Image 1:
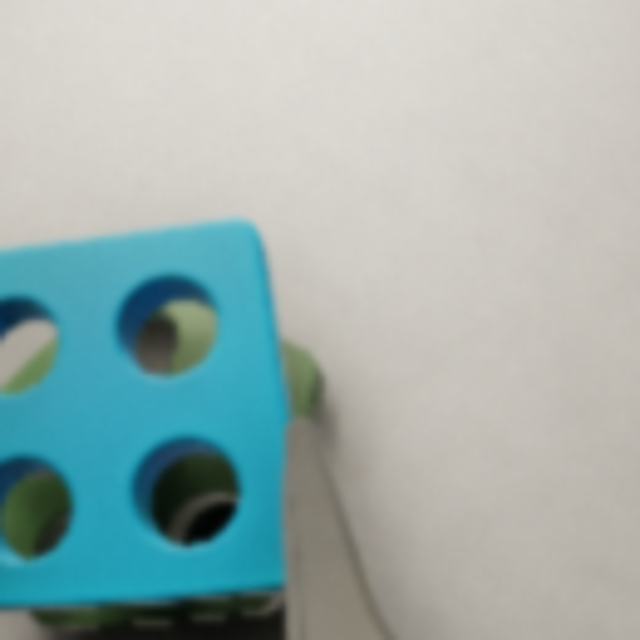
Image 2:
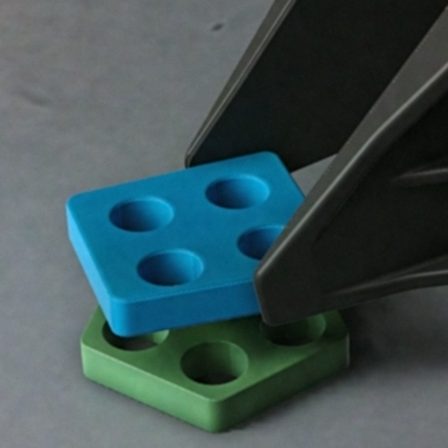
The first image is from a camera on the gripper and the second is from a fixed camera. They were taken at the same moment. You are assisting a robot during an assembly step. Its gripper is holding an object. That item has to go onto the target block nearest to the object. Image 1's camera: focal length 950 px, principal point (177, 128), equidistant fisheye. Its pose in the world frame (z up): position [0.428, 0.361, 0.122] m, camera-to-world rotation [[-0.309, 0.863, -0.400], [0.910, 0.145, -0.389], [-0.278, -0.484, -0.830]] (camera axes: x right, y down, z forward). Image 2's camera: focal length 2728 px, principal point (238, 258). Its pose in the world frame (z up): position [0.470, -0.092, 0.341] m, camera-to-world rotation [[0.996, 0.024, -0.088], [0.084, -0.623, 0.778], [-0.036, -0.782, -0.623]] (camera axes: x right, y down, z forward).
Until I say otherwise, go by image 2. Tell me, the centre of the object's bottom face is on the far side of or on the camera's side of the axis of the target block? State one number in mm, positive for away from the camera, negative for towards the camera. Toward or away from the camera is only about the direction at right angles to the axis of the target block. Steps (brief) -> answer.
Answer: Image 2: leading end at (201, 263), target block at (214, 311)
Image 1: leading end at (122, 425), target block at (138, 455)
Let g be the gap along the axis, d the offset away from image 2's camera, and s the offset to the right in image 2
s ≈ -2.0 mm
In image 2 it looks 9.3 mm out along the axis: 0.77 g + 0.64 d = 9.3
In image 1 it looks 3.5 mm out along the axis: 0.36 g - 0.88 d - 0.3 s = 3.5
Solving: g = 11.1 mm, d = 1.2 mm
So: 1.2

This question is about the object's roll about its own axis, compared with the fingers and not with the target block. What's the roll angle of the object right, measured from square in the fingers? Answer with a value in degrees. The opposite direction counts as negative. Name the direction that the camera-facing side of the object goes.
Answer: 0

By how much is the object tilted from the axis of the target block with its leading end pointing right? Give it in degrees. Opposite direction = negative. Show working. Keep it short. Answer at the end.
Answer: Leading end at (201, 263)
10 mm back along its center line: (199, 220)
If it were straight, that would be at (199, 222)
The difference has a component of 0.2 px left
At about 5.24 px/mm, that's 0.2 / 5.24 = 0.0 mm
Its back end leans asin(0.0 / 10) = 0° that way
So: 0

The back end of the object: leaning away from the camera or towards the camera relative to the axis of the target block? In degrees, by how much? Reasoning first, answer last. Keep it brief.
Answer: Leading end at (201, 263)
10 mm back along its center line: (199, 220)
If it were straight, that would be at (199, 222)
The difference has a component of 2.3 px away from the camera
At about 3.2 px/mm, that's 2.3 / 3.2 = 0.7 mm
Its back end leans asin(0.7 / 10) = 4° that way, so its leading end points towards the camera
So: 4° away

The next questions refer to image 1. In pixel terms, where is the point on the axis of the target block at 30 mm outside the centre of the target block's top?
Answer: (48, 404)

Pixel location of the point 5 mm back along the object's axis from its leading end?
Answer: (111, 416)

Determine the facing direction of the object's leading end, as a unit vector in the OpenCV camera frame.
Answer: [0.21, 0.48, 0.85]

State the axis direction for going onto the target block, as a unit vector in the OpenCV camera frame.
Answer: [0.28, 0.48, 0.83]

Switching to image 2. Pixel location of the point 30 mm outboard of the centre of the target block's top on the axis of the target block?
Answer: (208, 188)

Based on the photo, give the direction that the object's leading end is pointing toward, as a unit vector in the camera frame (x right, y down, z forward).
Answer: [0.04, 0.82, 0.56]

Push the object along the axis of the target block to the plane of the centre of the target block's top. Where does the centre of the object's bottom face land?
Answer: (204, 308)

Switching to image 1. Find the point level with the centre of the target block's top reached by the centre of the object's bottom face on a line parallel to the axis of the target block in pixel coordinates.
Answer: (149, 442)

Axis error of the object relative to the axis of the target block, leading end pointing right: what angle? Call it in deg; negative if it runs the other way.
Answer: -4

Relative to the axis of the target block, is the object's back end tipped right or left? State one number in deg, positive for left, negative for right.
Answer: -4

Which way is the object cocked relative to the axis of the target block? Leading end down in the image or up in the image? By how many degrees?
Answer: 1° up

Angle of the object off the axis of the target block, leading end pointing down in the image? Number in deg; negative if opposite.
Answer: -1
